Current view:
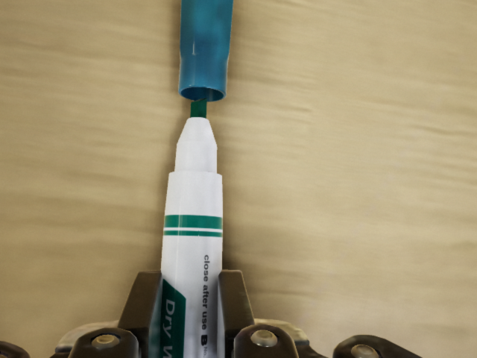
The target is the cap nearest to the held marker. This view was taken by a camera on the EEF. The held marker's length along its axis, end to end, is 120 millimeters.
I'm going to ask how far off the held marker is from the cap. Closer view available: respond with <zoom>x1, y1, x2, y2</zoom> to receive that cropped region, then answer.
<zoom>140, 70, 260, 190</zoom>
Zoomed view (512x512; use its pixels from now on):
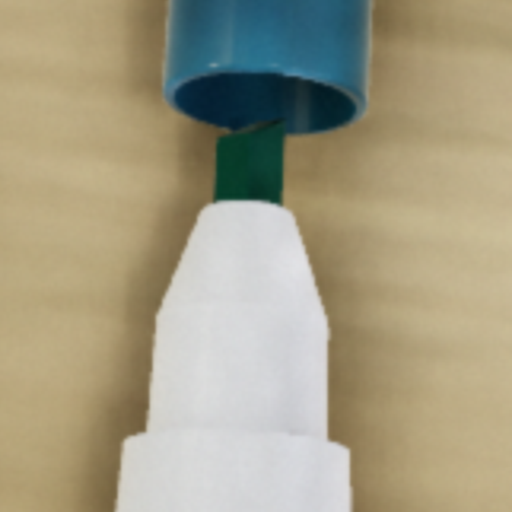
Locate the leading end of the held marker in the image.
(259, 114)
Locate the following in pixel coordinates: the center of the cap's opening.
(265, 104)
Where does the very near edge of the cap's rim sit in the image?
(267, 72)
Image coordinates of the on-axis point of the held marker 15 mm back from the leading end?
(250, 317)
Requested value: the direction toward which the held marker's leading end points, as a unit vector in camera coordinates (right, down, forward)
[0.03, -0.99, 0.15]
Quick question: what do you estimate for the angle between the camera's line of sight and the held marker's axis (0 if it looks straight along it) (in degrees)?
71
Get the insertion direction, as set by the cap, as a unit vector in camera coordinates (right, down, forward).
[0.04, -0.99, 0.15]
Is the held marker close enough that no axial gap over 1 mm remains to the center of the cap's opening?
yes
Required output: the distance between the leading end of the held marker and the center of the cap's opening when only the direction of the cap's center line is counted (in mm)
0
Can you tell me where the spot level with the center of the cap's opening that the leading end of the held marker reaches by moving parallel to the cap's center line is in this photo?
(259, 112)
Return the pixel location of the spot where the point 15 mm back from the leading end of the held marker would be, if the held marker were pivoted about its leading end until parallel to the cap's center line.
(247, 317)
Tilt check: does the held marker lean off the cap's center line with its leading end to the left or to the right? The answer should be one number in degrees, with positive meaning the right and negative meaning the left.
-1
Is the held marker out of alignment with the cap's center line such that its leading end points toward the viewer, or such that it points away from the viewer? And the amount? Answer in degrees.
0°
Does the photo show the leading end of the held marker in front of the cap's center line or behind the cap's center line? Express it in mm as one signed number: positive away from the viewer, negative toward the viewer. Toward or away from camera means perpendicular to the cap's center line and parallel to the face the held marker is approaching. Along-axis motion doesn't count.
2
